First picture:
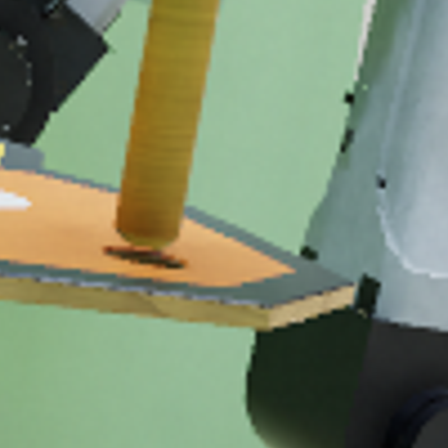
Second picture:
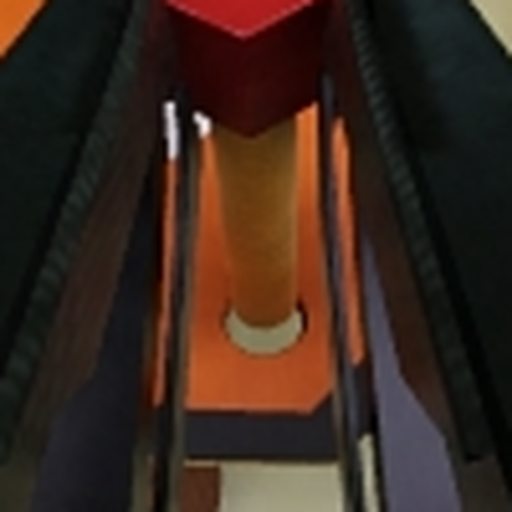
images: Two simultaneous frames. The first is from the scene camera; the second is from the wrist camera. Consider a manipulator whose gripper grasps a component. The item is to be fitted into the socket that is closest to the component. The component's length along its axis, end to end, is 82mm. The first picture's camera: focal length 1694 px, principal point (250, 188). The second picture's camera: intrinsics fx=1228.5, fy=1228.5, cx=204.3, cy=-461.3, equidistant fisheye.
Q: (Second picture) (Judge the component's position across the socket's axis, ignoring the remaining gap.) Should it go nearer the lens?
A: Yes

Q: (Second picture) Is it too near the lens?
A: No

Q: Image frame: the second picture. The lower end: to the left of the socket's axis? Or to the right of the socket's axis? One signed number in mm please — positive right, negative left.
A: 0.1
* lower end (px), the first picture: (144, 244)
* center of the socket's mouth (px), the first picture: (145, 258)
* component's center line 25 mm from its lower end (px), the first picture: (179, 36)
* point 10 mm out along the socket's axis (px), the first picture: (160, 175)
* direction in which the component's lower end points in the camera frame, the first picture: [-0.17, 0.98, 0.12]
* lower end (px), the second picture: (264, 304)
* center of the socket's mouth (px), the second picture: (263, 319)
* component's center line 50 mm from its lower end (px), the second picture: (254, 134)
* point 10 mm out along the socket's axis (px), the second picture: (263, 294)
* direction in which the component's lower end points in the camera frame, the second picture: [0.06, 0.81, 0.58]
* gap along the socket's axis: 1.3 mm
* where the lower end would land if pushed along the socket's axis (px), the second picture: (264, 307)
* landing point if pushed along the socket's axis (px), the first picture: (142, 255)
